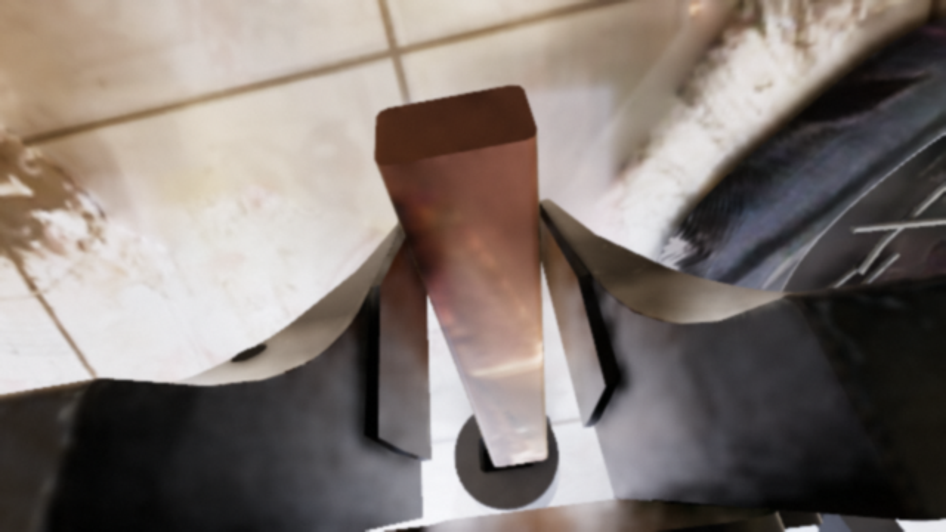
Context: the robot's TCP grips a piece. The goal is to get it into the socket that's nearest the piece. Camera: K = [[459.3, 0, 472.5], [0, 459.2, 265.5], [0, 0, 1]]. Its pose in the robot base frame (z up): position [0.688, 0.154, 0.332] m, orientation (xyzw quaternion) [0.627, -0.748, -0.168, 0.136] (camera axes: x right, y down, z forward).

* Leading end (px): (517, 445)
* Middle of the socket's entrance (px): (505, 452)
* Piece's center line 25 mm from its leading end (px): (515, 433)
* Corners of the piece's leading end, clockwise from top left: (488, 433), (541, 424), (548, 459), (493, 467)
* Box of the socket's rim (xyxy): [477, 431, 534, 473]
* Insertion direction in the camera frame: [0.16, 0.61, 0.78]
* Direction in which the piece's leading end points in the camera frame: [0.14, 0.60, 0.79]

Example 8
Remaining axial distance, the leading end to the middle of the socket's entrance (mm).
Can't tell exactly from this far: roughly 0 to 26 mm. A closer look would settle it.
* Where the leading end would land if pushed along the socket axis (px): (519, 452)

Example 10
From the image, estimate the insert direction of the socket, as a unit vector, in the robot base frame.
[-0.89, 0.00, -0.45]

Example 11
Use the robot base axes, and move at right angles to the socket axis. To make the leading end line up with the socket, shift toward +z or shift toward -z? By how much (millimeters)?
1.1 mm -z

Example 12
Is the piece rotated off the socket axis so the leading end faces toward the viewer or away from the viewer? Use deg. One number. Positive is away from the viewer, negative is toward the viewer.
1

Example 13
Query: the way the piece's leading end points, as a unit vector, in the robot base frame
[-0.89, 0.02, -0.46]

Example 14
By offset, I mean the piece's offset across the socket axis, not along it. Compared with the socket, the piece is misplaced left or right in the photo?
Right

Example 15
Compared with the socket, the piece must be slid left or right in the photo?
Left

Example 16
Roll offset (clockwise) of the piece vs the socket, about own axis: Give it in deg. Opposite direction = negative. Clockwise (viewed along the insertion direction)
-2

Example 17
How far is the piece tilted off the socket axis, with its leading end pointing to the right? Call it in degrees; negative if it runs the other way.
-1

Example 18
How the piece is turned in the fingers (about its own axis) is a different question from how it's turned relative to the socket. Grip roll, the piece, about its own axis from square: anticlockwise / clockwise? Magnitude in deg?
1 degree anticlockwise
